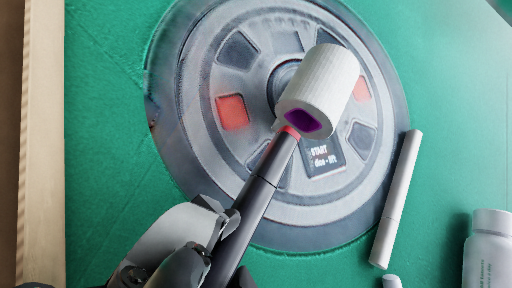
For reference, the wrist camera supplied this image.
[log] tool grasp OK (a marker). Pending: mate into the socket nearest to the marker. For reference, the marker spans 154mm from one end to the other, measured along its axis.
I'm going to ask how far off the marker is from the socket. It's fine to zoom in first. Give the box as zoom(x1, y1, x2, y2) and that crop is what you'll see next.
zoom(220, 90, 350, 220)
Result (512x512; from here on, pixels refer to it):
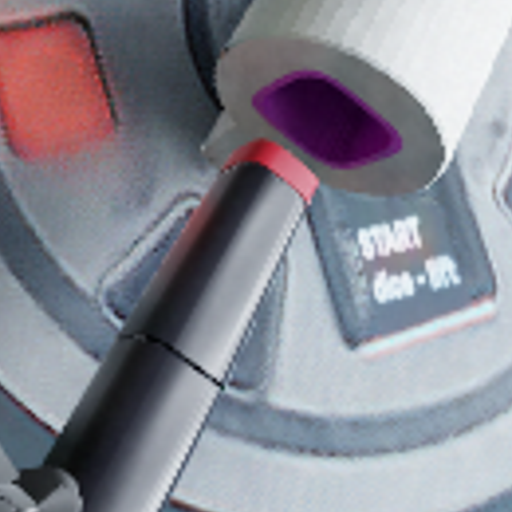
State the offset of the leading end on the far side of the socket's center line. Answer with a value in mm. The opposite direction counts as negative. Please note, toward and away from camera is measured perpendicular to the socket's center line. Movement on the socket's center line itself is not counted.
1.6
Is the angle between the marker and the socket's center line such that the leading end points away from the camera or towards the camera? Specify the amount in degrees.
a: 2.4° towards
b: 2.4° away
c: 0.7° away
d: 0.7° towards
b
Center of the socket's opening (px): (324, 122)
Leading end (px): (275, 164)
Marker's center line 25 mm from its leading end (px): (204, 296)
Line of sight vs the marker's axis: 59.9°
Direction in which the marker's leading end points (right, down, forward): [0.47, -0.79, 0.40]
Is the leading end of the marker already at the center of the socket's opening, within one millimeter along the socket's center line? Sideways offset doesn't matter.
No
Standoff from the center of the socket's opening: 9.9 mm
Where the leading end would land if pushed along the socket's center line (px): (301, 116)
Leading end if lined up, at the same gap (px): (299, 171)
